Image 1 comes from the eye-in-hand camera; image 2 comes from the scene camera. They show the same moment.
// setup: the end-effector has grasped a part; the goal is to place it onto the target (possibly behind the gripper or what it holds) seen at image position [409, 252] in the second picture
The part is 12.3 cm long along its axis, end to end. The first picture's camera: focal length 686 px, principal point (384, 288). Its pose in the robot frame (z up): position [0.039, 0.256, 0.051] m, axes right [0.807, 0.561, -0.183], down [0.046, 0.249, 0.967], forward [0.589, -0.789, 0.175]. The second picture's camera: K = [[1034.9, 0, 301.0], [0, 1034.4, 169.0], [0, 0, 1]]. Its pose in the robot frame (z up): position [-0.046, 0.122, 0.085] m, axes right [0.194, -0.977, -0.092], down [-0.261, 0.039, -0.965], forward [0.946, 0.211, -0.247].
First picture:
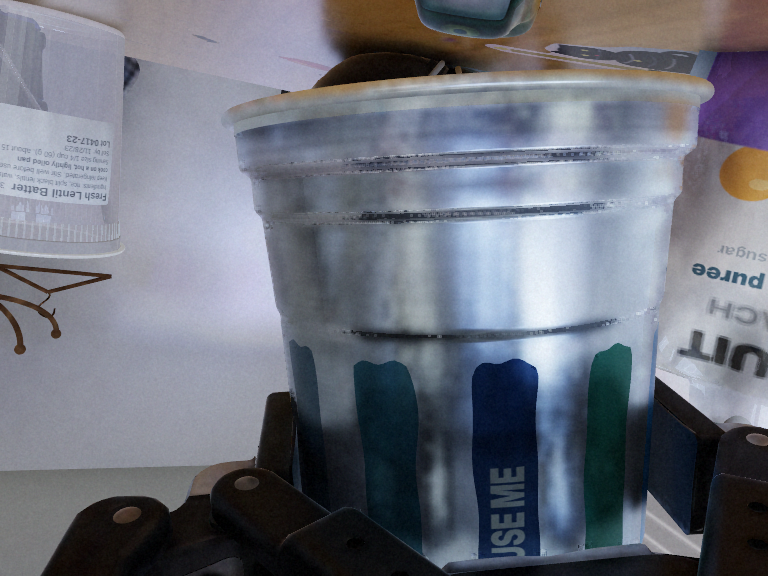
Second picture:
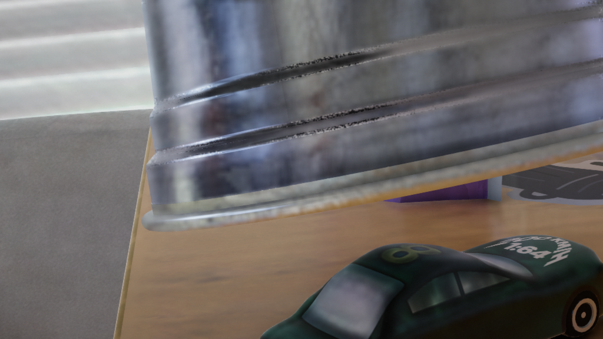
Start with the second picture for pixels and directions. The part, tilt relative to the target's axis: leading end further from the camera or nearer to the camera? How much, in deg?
nearer, 11°

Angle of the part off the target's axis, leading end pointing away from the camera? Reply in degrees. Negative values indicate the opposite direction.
-11

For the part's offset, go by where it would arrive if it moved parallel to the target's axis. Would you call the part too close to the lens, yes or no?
No

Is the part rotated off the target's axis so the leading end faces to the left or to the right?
right

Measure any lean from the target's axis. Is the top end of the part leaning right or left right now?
Left
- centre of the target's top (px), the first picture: (461, 32)
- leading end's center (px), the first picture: (457, 106)
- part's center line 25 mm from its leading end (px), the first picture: (461, 227)
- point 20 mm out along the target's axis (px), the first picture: (441, 132)
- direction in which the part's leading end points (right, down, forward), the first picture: [-0.05, -0.99, -0.15]
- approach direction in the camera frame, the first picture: [0.18, -0.97, -0.18]
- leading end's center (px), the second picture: (406, 173)
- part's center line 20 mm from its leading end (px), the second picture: (384, 64)
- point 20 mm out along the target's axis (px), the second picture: (402, 145)
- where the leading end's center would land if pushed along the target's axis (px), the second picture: (412, 247)
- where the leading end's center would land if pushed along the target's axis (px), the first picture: (471, 36)

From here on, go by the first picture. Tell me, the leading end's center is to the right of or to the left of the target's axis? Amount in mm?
right, 2 mm

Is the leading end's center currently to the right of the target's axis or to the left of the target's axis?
right
